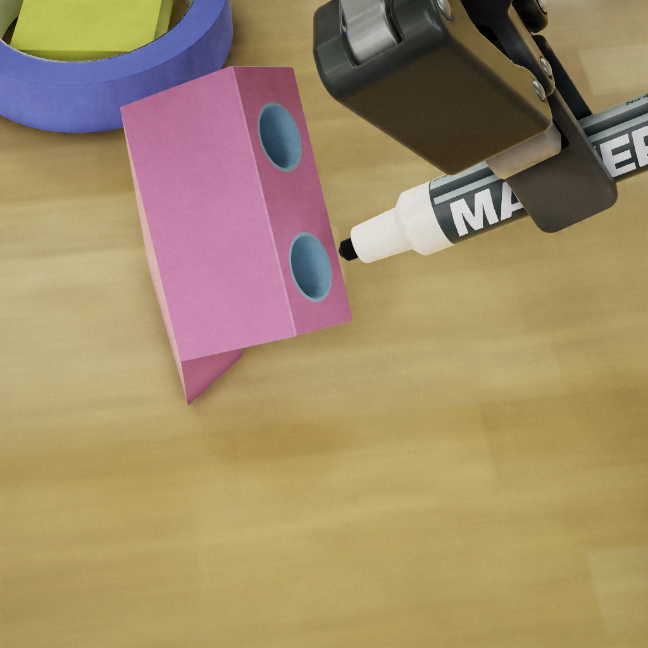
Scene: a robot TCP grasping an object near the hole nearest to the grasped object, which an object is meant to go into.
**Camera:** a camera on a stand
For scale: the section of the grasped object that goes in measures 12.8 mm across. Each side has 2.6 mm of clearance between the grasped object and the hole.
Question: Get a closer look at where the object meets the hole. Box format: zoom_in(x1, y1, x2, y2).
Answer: zoom_in(190, 100, 470, 380)
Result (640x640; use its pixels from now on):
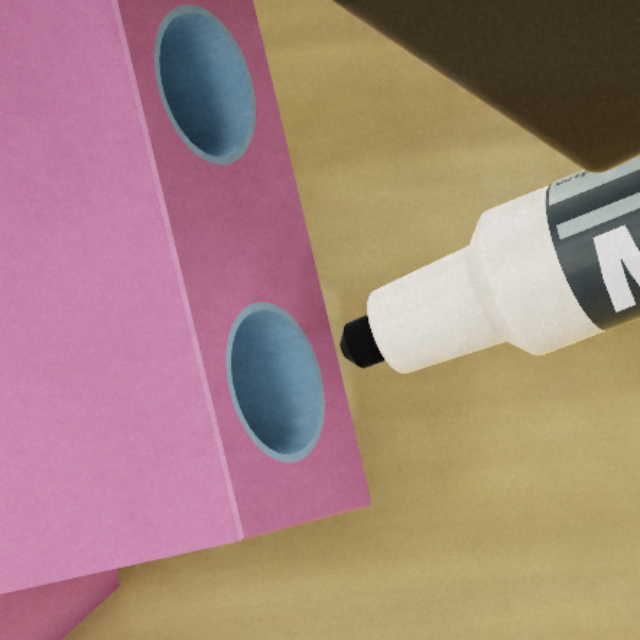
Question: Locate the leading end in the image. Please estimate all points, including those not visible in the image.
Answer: [344, 349]
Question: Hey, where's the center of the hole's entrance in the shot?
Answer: [276, 382]
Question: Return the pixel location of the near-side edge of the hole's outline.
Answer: [235, 392]
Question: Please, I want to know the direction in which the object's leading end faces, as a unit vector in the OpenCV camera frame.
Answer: [-0.87, 0.32, 0.37]
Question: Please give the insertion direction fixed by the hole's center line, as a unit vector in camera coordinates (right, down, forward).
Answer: [-0.80, 0.18, 0.57]
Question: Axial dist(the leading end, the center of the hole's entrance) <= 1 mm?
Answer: no
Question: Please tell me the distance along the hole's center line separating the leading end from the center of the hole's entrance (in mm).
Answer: 13 mm
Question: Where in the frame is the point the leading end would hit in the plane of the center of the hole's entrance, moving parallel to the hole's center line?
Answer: [254, 373]
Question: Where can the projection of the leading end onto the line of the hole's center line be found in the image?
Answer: [365, 359]
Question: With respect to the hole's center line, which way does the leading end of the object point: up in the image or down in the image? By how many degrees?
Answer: down, 7°
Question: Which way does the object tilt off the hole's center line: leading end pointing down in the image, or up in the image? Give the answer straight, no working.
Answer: down
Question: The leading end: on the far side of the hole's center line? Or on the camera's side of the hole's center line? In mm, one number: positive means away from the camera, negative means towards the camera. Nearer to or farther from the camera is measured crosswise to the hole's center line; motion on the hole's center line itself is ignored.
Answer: -4
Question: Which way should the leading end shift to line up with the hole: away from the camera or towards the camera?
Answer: away
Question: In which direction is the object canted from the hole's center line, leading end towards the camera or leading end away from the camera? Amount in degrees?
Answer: towards, 13°
